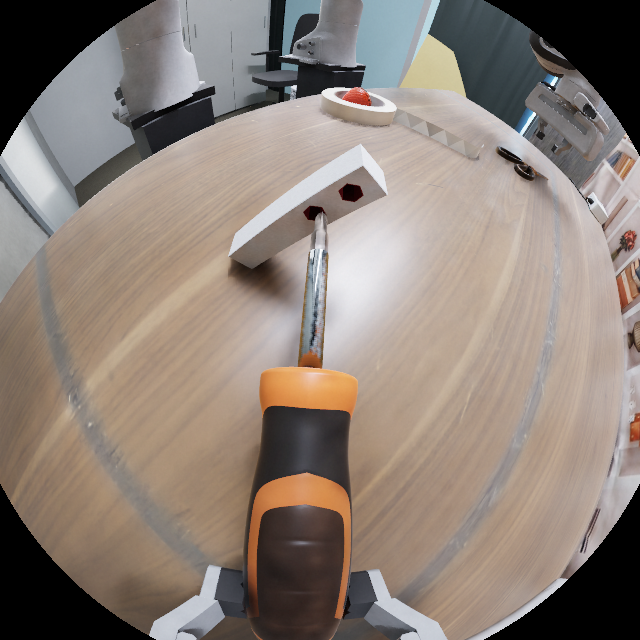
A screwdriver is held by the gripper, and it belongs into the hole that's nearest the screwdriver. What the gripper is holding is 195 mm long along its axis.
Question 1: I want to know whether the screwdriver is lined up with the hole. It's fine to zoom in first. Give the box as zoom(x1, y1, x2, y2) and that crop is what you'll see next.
zoom(260, 160, 370, 270)
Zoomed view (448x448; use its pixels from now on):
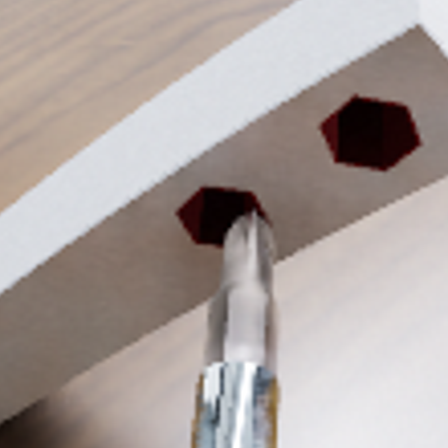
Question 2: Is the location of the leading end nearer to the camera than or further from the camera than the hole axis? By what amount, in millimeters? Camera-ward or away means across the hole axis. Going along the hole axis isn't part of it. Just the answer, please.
Nearer, 4 mm
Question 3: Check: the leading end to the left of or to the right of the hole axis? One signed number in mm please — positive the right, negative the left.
3
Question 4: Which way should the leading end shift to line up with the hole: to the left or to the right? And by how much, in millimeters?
Left, 3 mm
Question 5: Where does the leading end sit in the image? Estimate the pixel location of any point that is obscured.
[252, 217]
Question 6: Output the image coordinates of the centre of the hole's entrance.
[223, 218]
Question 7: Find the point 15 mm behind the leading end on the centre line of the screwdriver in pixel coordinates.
[244, 314]
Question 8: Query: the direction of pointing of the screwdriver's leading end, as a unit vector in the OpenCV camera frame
[0.06, -0.93, 0.37]
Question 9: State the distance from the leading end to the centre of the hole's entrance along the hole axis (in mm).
4 mm
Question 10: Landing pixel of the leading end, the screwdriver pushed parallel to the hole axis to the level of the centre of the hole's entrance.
[254, 196]
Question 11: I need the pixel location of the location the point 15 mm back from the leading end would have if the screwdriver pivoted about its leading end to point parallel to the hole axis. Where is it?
[244, 313]
